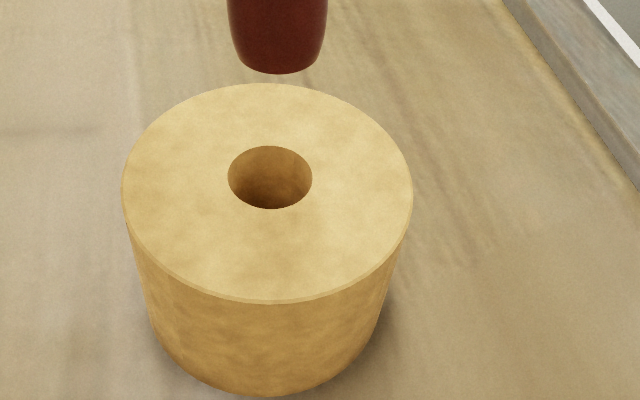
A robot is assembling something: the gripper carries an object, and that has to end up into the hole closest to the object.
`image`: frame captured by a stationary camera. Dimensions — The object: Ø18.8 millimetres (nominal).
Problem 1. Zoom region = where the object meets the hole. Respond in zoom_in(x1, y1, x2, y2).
zoom_in(110, 0, 460, 350)
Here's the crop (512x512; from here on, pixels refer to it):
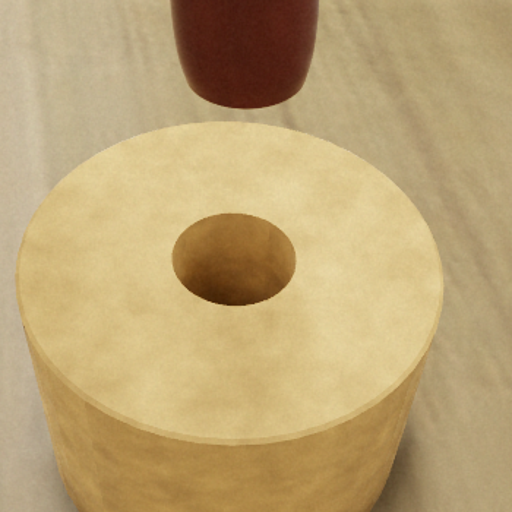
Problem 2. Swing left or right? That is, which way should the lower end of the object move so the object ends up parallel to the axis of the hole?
Left
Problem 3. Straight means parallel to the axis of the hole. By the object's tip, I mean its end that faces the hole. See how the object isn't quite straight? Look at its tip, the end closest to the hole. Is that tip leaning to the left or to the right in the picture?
Right
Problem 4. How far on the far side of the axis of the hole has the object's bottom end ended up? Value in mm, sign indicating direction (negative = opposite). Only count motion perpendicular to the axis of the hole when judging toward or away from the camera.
2
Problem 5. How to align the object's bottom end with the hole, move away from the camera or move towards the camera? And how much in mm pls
2 mm towards
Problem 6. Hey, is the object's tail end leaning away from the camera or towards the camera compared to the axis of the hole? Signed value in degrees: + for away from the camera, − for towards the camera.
5
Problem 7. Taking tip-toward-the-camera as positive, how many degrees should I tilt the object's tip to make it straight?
-5 degrees
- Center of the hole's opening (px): [234, 257]
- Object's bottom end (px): [245, 77]
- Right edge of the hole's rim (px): [296, 260]
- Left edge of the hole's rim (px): [171, 254]
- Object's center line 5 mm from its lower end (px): [245, 44]
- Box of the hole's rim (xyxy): [172, 213, 296, 305]
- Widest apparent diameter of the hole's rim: 125 px
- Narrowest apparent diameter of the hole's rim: 93 px
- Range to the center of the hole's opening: 15.0 cm
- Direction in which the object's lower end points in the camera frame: [-0.04, 0.70, 0.72]
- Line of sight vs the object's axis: 57°
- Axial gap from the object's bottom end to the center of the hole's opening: 35 mm
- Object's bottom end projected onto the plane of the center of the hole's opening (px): [238, 250]
